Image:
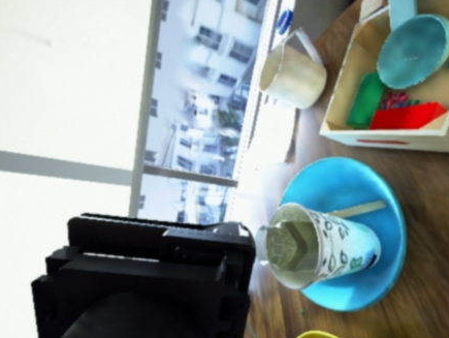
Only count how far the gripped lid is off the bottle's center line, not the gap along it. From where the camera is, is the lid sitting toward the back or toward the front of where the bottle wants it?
back
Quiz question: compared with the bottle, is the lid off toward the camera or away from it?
Away from it
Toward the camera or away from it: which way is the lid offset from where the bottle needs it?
Away
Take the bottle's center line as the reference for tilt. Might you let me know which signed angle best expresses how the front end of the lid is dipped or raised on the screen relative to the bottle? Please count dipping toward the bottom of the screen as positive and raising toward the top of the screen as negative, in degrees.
-9.1°
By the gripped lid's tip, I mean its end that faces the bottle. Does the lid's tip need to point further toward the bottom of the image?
Yes
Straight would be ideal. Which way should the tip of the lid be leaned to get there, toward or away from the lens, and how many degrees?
Toward the lens, 7.1°
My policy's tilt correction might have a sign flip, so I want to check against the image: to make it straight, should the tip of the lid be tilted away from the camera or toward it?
The tip should be tilted toward the camera.
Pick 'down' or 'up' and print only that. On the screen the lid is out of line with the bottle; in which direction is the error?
down
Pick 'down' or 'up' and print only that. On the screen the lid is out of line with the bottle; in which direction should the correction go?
up
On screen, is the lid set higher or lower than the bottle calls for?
lower
